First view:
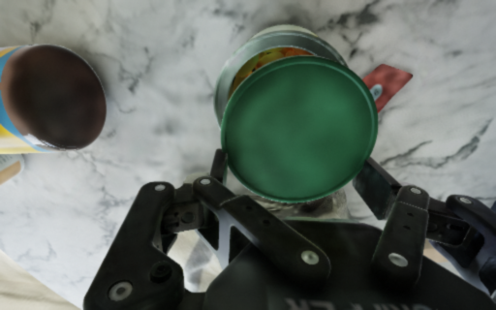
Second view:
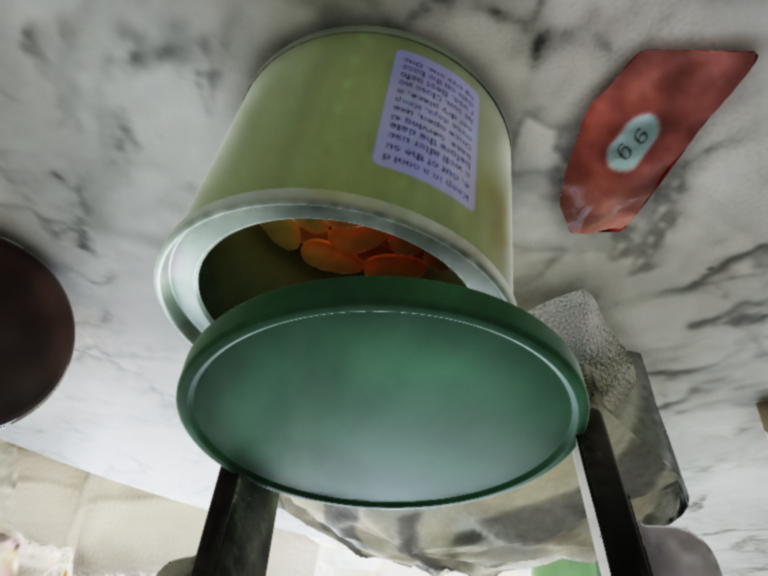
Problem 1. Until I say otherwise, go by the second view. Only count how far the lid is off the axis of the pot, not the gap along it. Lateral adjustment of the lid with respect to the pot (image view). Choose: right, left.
Left
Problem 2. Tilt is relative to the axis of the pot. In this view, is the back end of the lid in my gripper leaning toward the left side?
No
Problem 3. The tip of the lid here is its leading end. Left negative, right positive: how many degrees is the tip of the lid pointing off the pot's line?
-5°
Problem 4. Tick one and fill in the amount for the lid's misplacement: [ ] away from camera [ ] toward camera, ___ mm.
Away from camera, 5.3 mm
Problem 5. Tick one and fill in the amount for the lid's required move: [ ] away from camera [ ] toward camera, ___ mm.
Toward camera, 5.3 mm
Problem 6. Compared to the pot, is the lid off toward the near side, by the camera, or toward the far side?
Toward the far side, 5.3 mm.
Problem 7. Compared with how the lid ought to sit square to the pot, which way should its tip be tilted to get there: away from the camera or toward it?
Toward it
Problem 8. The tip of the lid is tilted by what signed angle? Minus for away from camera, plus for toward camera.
-7°
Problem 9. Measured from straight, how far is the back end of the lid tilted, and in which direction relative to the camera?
7°, toward the camera
